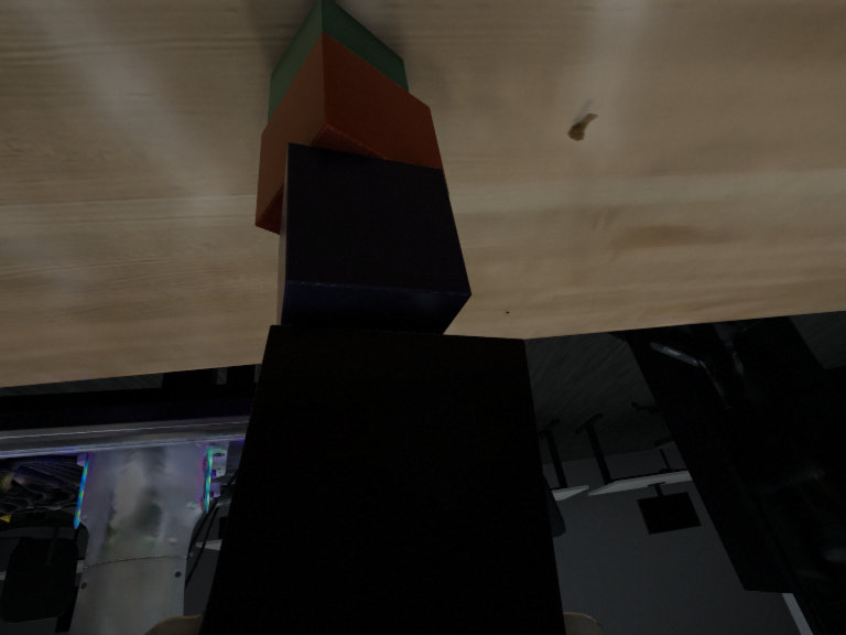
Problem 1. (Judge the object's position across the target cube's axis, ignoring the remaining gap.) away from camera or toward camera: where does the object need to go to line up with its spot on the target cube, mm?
toward camera, 15.6 mm
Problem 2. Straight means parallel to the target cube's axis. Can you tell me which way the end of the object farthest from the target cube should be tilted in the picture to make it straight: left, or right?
Right
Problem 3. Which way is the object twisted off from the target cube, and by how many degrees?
Counterclockwise, 12°
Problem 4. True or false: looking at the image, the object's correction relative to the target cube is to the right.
False
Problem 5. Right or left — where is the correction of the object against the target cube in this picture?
Left
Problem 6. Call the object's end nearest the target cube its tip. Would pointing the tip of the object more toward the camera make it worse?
No
